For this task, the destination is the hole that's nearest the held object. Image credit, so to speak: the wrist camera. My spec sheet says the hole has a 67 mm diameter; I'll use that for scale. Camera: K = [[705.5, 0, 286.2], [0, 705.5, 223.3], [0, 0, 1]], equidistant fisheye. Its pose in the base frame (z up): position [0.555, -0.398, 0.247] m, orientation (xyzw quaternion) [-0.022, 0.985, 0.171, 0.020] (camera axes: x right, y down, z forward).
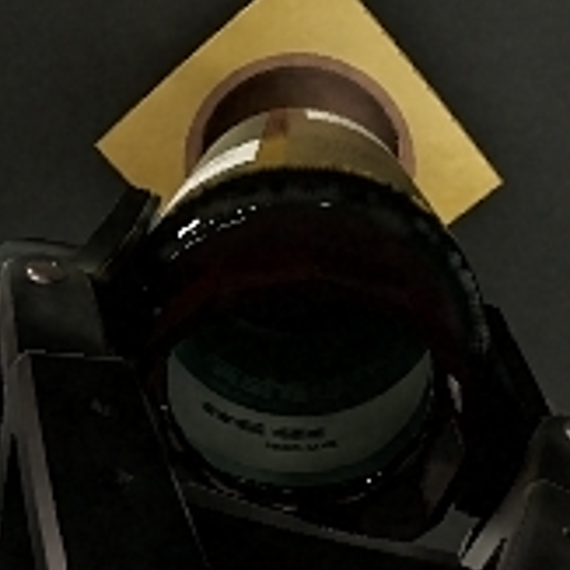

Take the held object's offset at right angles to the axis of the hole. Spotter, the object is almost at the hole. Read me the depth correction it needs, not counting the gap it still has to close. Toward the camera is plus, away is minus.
+5.7 mm
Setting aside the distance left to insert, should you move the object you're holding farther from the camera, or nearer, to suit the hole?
Nearer
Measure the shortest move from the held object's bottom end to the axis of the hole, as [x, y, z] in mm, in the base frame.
[1.3, -5.7, 0.0]
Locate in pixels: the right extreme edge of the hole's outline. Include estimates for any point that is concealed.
(401, 179)
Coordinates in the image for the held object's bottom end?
(299, 218)
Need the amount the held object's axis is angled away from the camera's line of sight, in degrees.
15°
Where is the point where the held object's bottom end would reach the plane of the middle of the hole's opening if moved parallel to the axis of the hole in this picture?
(302, 186)
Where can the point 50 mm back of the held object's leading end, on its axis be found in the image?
(299, 280)
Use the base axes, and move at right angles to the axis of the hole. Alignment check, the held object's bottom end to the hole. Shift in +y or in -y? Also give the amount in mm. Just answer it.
-y, 5.7 mm
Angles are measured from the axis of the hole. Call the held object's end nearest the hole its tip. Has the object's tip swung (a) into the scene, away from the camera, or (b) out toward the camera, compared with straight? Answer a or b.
a
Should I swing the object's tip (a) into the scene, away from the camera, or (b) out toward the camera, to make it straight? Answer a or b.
b
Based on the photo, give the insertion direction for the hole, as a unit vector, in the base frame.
[0.00, 0.00, -1.00]
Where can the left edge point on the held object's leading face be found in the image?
(192, 208)
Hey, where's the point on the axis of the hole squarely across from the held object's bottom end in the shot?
(295, 199)
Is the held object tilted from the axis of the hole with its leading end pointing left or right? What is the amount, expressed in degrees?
left, 1°
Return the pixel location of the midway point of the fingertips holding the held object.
(305, 287)
